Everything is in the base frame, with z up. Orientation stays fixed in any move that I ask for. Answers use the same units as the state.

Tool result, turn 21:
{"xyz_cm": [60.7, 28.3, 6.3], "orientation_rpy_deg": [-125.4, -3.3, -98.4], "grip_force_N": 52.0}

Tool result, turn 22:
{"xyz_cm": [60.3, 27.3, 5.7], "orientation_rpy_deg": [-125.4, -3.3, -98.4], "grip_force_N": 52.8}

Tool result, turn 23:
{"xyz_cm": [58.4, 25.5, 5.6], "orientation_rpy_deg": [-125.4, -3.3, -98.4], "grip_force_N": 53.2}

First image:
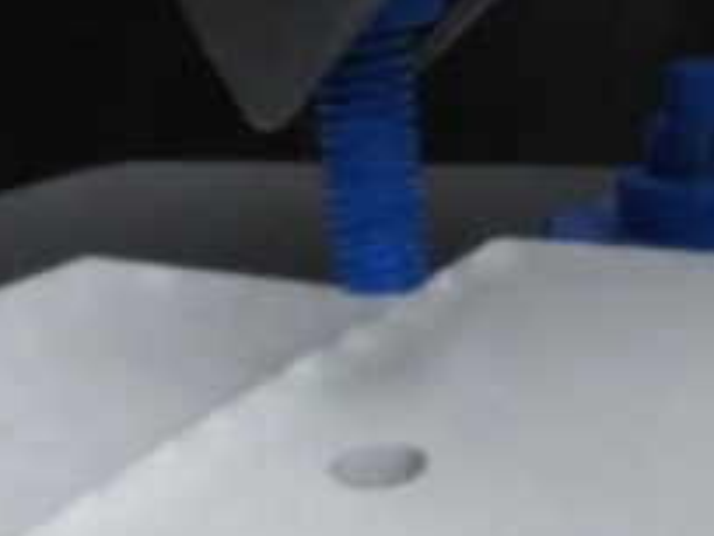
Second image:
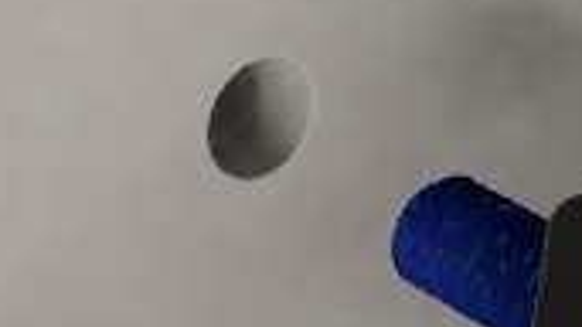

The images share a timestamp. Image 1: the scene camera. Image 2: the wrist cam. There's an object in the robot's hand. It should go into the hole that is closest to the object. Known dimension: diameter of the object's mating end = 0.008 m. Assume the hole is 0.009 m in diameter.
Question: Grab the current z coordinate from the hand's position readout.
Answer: 5.6

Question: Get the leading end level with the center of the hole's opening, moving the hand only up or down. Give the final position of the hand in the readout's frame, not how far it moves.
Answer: [58.4, 25.5, 3.9]

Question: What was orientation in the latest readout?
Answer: [-125.4, -3.3, -98.4]

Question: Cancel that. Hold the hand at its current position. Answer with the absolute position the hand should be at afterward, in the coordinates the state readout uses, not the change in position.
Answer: [58.4, 25.5, 5.6]
